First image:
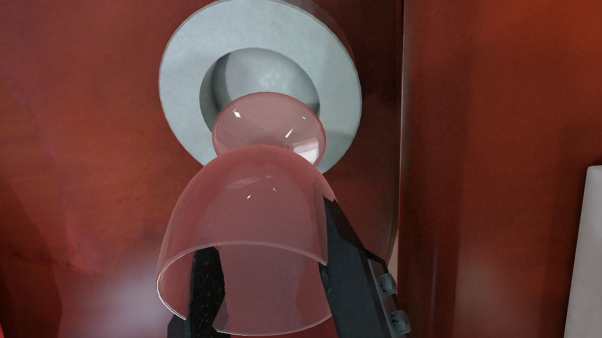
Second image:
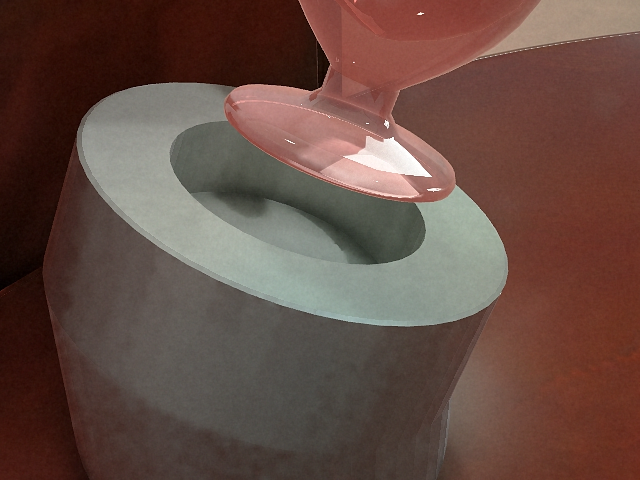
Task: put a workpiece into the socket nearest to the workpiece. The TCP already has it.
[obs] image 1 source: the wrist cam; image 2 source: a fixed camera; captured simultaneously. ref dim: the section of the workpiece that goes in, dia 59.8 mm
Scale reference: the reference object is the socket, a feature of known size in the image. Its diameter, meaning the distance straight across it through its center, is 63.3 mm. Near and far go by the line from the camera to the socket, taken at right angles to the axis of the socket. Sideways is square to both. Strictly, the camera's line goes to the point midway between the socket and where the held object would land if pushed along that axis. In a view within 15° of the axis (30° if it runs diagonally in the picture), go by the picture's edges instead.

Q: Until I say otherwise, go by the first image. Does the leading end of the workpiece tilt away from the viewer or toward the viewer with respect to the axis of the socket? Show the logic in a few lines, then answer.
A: Leading end at (269, 141)
50 mm back along its center line: (261, 211)
If it were straight, that would be at (251, 203)
The difference has a component of 5.0 px away from the viewer
At about 1.78 px/mm, that's 5.0 / 1.78 = 2.8 mm
Its rear end leans asin(2.8 / 50) = 3° that way, so its leading end points toward the viewer
=> Toward
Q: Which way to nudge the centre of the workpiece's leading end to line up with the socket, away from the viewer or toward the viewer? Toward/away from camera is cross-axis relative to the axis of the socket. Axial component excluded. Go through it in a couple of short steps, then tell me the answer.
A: The first image: leading end at (269, 141), socket at (259, 110)
The second image: leading end at (337, 150), socket at (300, 187)
Let g be the gap along the axis, d the offset away from the first image's camera, and s the offset to the right in the first image
s ≈ 10.4 mm
In the first image it looks 13.0 mm out along the axis: 0.46 g + 0.89 d - 0.06 s = 13.0
In the second image it looks 11.7 mm out along the axis: 0.9 g + 0.21 d + 0.37 s = 11.7
Solving: g = 5.9 mm, d = 12.3 mm
=> Toward
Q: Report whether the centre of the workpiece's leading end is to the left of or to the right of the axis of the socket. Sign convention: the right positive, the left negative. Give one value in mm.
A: +10.4
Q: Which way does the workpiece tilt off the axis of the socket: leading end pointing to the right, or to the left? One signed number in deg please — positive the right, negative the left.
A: -6
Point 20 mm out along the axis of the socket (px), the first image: (252, 128)
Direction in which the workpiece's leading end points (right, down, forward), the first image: [-0.01, -0.65, 0.76]
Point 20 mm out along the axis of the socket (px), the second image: (327, 113)
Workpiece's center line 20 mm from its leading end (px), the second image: (365, 75)
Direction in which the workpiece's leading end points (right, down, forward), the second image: [-0.33, 0.88, 0.35]
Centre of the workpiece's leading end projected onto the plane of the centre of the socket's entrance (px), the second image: (329, 170)
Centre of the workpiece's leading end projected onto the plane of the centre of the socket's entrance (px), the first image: (271, 135)
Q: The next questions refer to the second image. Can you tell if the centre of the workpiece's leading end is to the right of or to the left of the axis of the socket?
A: Right
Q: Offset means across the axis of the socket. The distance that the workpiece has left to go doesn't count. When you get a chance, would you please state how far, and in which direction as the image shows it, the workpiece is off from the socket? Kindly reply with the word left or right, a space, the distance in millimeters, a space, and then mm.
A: right 5.3 mm
